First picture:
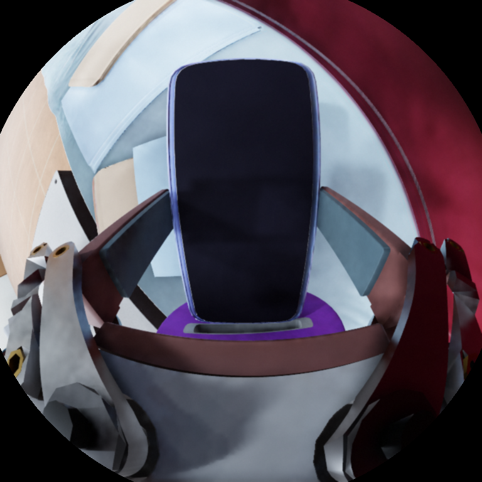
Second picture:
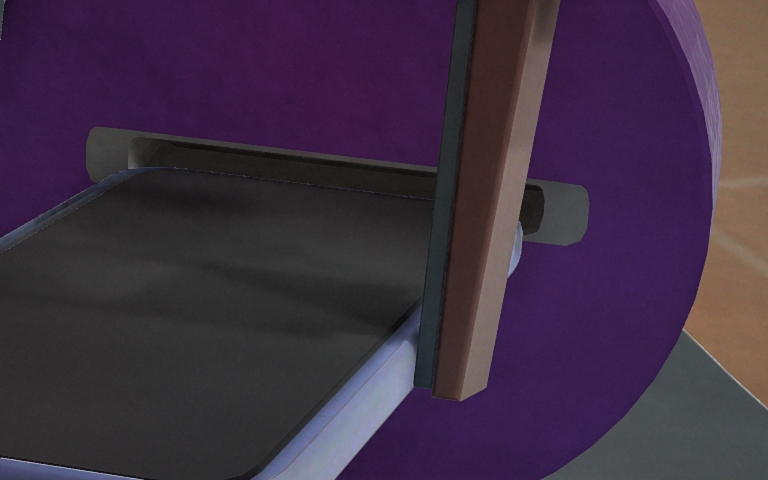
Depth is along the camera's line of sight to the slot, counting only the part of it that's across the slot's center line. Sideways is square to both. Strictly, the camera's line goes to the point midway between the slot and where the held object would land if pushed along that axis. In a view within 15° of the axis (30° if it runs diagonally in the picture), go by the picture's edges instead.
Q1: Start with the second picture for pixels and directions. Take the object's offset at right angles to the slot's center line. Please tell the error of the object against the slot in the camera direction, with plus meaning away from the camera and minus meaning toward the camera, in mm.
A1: +2.0 mm
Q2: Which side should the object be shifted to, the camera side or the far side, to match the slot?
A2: The camera side, 2.0 mm.
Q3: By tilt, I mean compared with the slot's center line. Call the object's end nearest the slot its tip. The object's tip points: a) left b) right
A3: b
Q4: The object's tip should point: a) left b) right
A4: a
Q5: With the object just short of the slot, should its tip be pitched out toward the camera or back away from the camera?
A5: Out toward the camera
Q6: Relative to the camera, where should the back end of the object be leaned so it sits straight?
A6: Away from the camera
